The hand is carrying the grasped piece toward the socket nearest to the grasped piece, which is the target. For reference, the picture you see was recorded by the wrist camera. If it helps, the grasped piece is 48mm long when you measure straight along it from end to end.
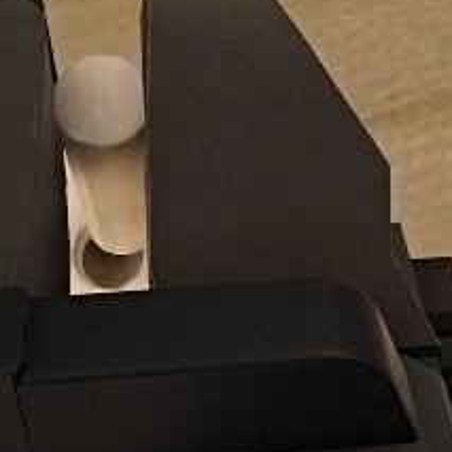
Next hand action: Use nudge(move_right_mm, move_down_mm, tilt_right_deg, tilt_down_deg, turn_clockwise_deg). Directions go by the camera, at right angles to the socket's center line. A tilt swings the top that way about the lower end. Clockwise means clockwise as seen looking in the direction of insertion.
nudge(-2.0, 4.2, 2, 10, 0)
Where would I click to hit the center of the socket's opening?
(108, 254)
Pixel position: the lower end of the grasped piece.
(123, 221)
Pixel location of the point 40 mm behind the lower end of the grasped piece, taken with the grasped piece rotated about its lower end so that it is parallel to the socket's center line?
(116, 192)
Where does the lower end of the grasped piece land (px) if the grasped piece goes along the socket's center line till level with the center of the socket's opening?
(123, 223)
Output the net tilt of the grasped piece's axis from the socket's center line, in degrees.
10 deg
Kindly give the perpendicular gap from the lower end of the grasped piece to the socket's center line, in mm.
5 mm
